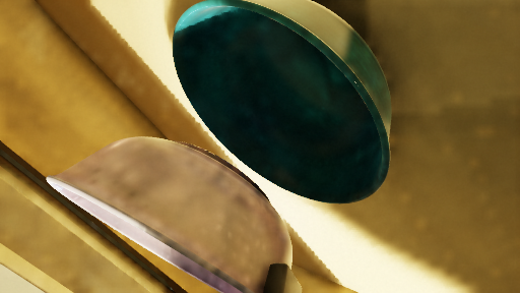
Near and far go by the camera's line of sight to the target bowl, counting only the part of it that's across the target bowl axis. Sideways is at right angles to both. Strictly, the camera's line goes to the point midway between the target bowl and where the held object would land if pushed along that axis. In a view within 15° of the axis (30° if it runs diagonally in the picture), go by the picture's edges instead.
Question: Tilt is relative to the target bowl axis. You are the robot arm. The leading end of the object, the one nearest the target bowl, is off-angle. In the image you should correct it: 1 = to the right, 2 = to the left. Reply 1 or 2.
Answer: 1
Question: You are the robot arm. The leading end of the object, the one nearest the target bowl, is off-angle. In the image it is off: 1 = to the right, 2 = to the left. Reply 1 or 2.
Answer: 2
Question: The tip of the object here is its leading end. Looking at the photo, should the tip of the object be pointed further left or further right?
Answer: It should be pointed further right.
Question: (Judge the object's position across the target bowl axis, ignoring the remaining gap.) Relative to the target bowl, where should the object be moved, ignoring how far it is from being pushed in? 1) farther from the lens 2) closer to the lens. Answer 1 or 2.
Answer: 2
